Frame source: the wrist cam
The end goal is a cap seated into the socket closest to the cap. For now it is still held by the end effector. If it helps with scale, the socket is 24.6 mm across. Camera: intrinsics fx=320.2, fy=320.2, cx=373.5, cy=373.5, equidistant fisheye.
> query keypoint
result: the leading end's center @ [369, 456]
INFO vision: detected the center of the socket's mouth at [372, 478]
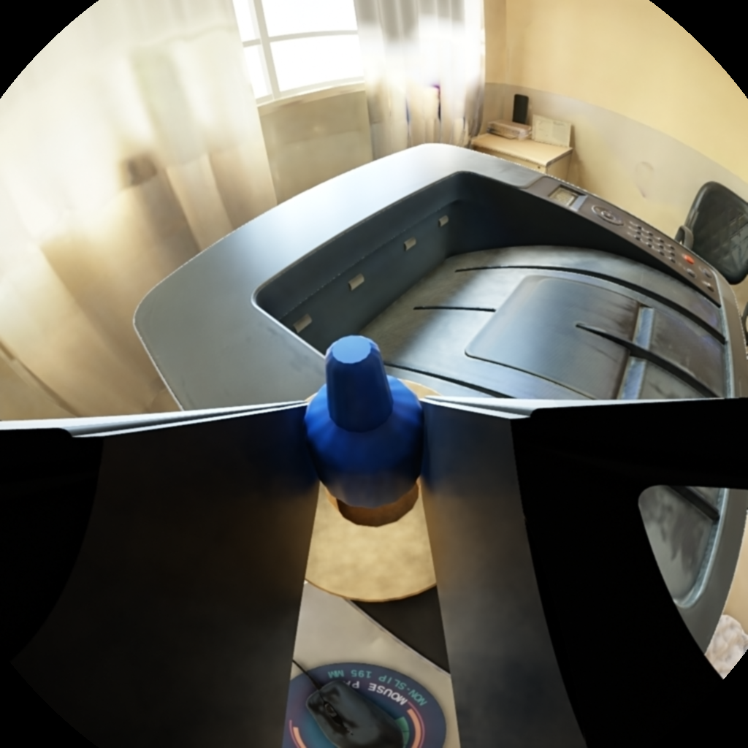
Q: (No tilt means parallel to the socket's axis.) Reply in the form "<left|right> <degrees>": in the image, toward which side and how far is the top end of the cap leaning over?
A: right 2
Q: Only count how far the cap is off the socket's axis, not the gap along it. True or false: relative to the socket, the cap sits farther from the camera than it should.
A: False
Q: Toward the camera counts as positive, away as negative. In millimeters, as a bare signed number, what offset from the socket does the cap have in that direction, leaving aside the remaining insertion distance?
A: 2
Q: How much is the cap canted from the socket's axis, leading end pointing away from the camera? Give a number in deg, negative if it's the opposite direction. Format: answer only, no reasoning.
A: -5
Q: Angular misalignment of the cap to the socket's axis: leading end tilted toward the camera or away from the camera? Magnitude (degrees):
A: Toward, 5°
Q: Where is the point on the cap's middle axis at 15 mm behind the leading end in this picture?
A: [361, 411]
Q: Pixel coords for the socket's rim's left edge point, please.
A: [324, 489]
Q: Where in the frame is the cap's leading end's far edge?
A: [357, 412]
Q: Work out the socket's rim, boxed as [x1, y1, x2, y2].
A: [324, 433, 422, 526]
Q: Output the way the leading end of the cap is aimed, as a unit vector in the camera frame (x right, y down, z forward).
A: [0.06, 0.65, 0.76]
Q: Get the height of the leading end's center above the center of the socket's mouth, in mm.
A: 22 mm
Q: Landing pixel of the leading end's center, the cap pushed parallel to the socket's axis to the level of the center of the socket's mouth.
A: [376, 486]
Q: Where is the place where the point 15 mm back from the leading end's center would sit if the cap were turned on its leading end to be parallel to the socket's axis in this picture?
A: [360, 420]
